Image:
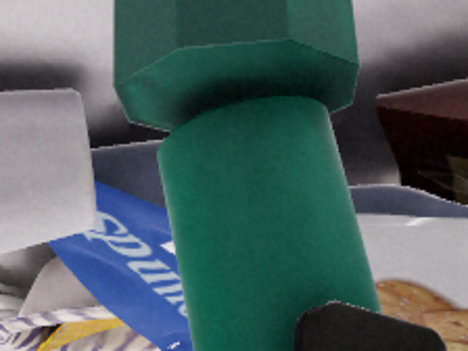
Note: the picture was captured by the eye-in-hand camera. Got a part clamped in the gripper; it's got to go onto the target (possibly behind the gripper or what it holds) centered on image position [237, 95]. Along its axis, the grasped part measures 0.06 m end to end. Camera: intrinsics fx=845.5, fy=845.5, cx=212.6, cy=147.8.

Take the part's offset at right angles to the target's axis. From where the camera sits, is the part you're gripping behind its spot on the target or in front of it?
Behind

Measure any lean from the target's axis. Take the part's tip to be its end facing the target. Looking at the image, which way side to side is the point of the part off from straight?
Left
